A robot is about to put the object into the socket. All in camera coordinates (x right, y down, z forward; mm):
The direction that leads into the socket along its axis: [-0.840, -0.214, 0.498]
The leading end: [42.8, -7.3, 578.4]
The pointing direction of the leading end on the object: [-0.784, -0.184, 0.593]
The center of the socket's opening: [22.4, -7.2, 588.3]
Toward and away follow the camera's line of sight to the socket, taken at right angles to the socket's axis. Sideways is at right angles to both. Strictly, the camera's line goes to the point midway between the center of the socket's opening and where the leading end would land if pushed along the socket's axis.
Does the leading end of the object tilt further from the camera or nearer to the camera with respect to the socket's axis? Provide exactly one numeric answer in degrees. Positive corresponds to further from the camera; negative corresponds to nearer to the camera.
6.5

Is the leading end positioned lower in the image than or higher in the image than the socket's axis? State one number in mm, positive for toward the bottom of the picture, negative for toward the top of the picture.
-5.1

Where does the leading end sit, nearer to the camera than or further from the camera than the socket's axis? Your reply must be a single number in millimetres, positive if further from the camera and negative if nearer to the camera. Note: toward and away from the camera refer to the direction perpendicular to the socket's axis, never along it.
1.4

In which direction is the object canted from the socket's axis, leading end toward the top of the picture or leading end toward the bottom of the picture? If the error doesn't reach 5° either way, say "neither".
neither
